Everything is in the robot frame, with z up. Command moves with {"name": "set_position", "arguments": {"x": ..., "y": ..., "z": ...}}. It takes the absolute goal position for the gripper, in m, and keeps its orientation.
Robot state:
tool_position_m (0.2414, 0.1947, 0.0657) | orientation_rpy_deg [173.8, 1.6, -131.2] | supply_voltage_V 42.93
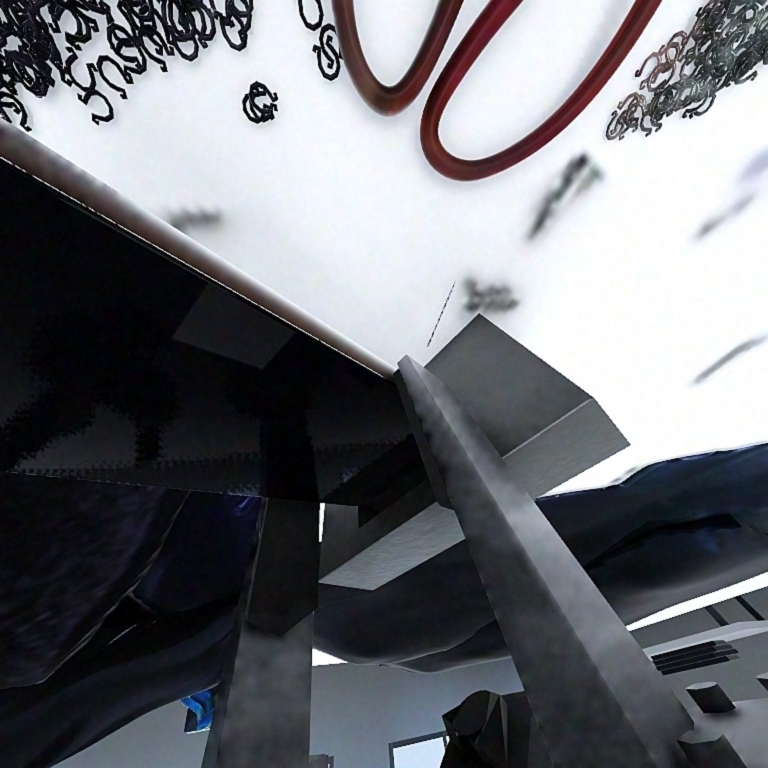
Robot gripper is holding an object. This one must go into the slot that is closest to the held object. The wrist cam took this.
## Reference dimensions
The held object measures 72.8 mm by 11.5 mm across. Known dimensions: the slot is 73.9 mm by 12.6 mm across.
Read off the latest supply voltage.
42.93 V
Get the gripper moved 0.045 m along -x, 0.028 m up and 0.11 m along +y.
{"name": "set_position", "arguments": {"x": 0.1964, "y": 0.3047, "z": 0.0937}}
